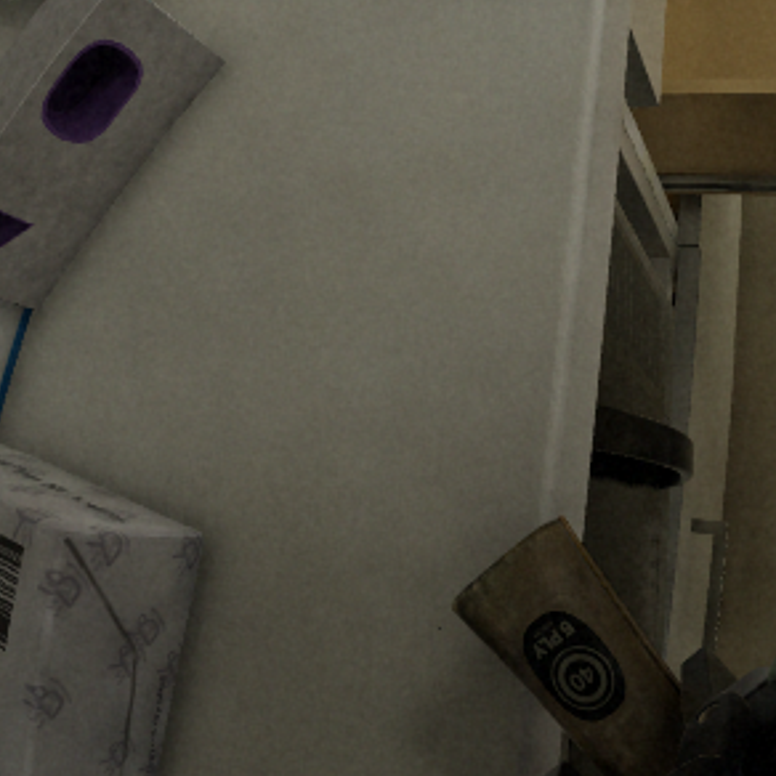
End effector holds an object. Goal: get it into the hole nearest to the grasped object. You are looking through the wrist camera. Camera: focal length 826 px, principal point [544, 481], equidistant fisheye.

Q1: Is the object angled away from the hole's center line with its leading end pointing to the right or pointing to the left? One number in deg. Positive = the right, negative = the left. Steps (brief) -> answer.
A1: Leading end at [505, 559]
50 mm back along its center line: [636, 732]
If it were straight, that would be at [656, 718]
The difference has a component of 24.2 px to the left
At about 4.45 px/mm, that's 24.2 / 4.45 = 5.4 mm
Its back end leans asin(5.4 / 50) = 6° that way, so its leading end points to the right
Final answer: 6

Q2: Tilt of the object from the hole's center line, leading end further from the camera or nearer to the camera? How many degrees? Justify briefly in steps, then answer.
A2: If it were straight, the object would be seen about 76° from end-on
It's seen about 83° from end-on
Its back end leans 83 - 76 = 7° further from the camera, so its leading end points nearer to the camera
Final answer: 7 degrees nearer

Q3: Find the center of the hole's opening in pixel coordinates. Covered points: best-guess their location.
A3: [92, 92]

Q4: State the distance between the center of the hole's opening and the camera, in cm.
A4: 34.4 cm

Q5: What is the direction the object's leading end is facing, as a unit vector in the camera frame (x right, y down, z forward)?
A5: [-0.60, -0.78, 0.16]

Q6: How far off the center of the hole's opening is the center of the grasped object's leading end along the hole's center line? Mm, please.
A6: 242.7 mm

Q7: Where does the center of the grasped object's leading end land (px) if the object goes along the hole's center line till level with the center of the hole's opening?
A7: [91, 92]
